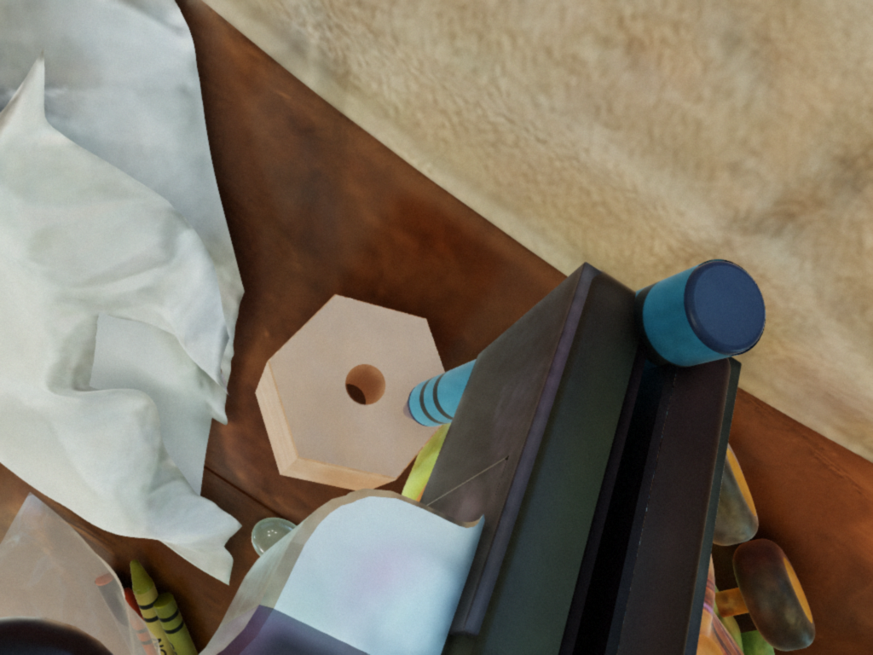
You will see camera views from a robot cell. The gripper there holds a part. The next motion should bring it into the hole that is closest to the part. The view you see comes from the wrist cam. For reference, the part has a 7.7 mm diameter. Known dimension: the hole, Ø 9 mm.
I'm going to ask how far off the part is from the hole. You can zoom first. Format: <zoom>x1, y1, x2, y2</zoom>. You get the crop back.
<zoom>300, 340, 500, 540</zoom>
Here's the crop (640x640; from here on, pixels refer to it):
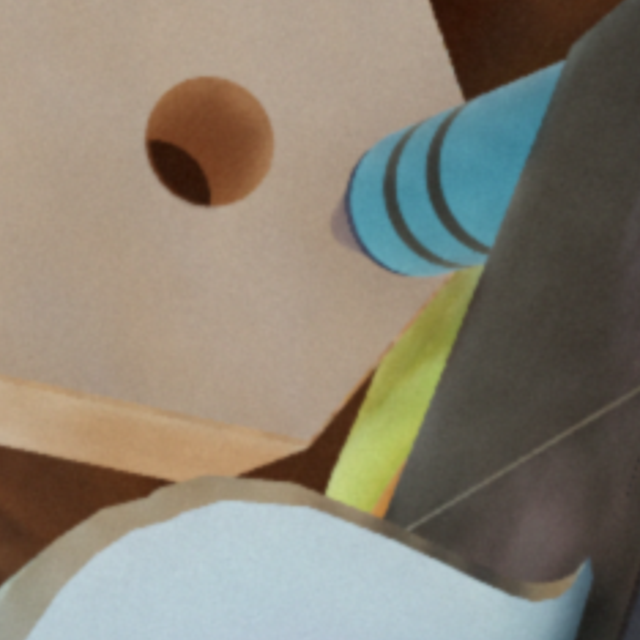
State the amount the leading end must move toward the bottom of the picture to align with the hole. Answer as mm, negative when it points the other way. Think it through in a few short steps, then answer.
Leading end at [351, 224], hole at [210, 141]
Gap along the axis ≈ 27.6 mm
Pushed straight in, it lands at [242, 298]
Its miss has a component of 155.3 px toward the bottom of the picture
Scale that way ≈ 14.74 px/mm
Offset = 155.3 / 14.74 = 10.5 mm
Answer: -10.5
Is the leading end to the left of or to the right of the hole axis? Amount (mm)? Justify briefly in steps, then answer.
Leading end at [351, 224], hole at [210, 141]
Gap along the axis ≈ 27.6 mm
Pushed straight in, it lands at [242, 298]
Its miss has a component of 36.6 px right
Scale that way ≈ 14.64 px/mm
Offset = 36.6 / 14.64 = 2.5 mm
Answer: Right, 2.5 mm
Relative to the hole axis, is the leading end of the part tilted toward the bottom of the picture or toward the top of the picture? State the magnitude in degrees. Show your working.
Leading end at [351, 224]
20 mm back along its center line: [470, 185]
If it were straight, that would be at [458, 152]
The difference has a component of 32.6 px toward the bottom of the picture
At about 20.12 px/mm, that's 32.6 / 20.12 = 1.6 mm
Its tail end leans asin(1.6 / 20) = 5° that way, so its leading end points toward the top of the picture
Answer: Up, 5 deg
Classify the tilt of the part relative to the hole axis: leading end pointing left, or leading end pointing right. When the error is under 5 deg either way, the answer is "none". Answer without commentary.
none
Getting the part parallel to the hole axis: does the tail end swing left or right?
Left
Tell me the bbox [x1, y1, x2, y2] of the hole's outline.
[145, 76, 273, 206]
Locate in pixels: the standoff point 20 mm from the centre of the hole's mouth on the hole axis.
[279, 71]
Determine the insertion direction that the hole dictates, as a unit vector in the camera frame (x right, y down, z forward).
[-0.29, 0.28, 0.92]
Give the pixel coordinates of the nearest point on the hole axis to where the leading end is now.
[311, 40]
